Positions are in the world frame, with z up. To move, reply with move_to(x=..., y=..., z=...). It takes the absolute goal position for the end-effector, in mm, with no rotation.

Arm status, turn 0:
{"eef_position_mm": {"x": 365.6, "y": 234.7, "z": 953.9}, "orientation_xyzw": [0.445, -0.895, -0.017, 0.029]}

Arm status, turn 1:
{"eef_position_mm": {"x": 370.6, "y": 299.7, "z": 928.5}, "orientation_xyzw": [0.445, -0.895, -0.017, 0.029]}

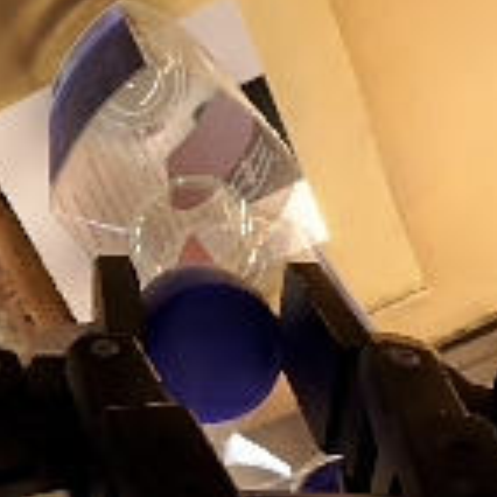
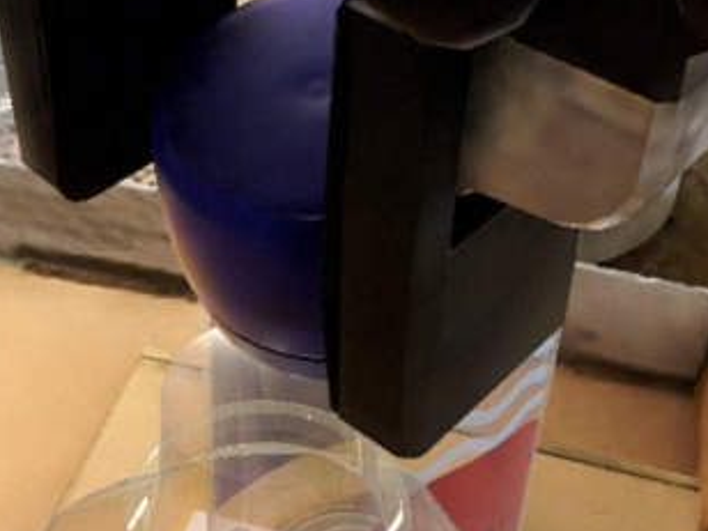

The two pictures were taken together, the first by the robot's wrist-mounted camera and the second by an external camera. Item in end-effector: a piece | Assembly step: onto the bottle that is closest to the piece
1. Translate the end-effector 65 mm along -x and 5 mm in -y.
move_to(x=305.6, y=294.7, z=928.5)

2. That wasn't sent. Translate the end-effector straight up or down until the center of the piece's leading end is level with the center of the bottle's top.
move_to(x=370.6, y=299.7, z=909.0)

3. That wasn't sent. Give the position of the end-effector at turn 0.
{"x": 365.6, "y": 234.7, "z": 953.9}
